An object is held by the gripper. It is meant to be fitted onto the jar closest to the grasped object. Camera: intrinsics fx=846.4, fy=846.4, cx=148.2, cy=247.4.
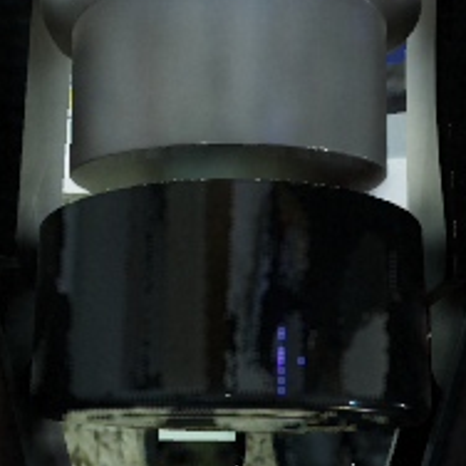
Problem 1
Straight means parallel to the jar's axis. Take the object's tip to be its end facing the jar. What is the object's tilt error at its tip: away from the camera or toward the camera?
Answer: The tip is off by 7.4° away from the camera.

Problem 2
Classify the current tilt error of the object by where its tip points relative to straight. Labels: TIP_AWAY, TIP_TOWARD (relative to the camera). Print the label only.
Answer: TIP_AWAY

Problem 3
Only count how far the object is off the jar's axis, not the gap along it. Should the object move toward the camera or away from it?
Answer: away

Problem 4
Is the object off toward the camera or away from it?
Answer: toward
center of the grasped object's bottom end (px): [226, 239]
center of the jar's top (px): [225, 183]
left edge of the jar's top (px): [70, 183]
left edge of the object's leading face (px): [43, 239]
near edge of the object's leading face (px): [227, 177]
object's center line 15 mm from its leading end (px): [226, 365]
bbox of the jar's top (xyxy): [68, 144, 388, 210]
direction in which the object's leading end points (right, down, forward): [0.02, -0.97, 0.25]
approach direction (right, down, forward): [0.02, -0.99, 0.13]
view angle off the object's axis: 74.6 degrees
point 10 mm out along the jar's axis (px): [225, 263]

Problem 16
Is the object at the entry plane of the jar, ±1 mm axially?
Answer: no
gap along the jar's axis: 7.4 mm
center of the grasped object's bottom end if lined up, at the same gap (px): [225, 242]
